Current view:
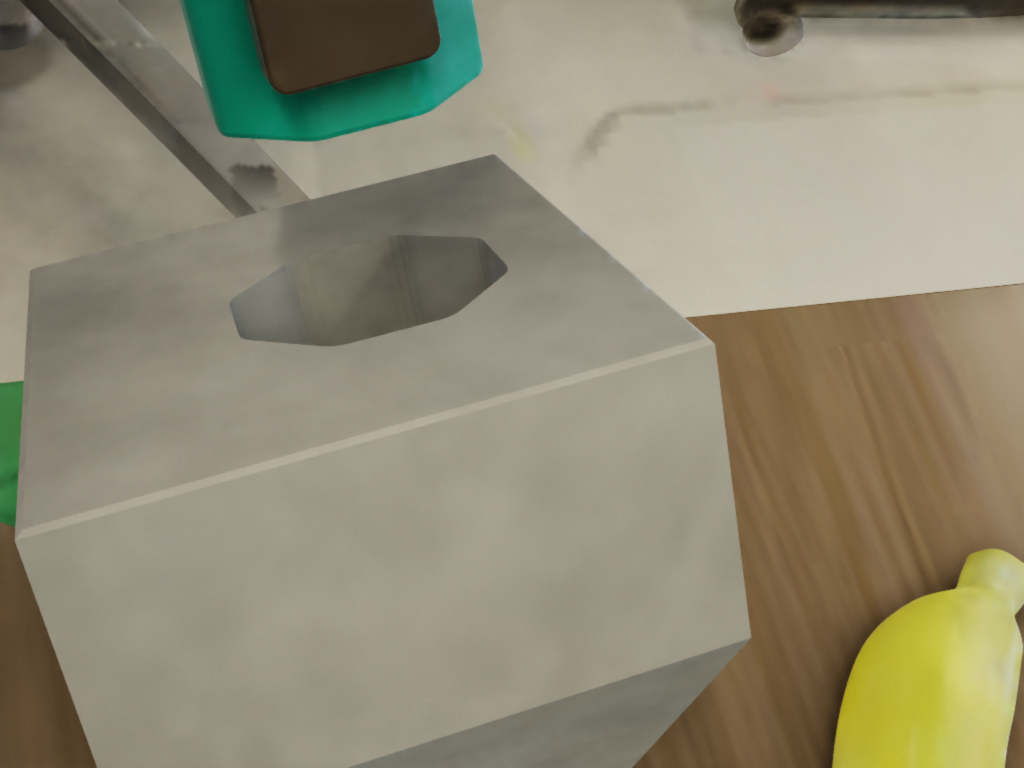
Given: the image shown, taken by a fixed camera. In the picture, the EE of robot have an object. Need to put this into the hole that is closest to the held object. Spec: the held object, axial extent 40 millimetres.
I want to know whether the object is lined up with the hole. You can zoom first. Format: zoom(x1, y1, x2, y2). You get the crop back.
zoom(120, 0, 650, 530)
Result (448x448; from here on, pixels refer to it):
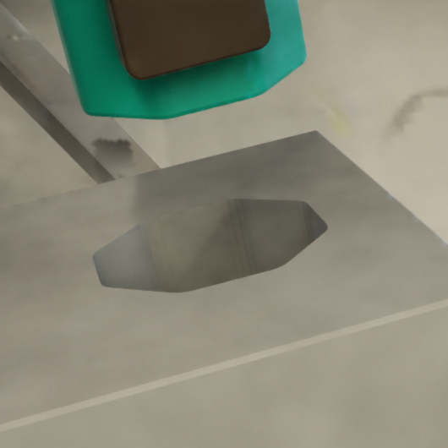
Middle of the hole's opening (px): (208, 241)
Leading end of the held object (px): (189, 75)
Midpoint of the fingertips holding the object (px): (170, 29)
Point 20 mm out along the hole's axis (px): (183, 131)
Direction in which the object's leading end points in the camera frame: [0.16, 0.85, 0.50]
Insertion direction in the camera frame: [0.17, 0.89, 0.42]
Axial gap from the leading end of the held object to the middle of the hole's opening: 28.7 mm
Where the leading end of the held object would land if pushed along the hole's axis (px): (225, 236)

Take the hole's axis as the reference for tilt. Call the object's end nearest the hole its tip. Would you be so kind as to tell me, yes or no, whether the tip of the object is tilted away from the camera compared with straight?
Yes

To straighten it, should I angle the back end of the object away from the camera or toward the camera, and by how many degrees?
Away from the camera, 5 degrees

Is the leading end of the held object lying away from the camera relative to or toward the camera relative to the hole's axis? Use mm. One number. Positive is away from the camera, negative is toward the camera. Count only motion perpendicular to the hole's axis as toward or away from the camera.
0.7
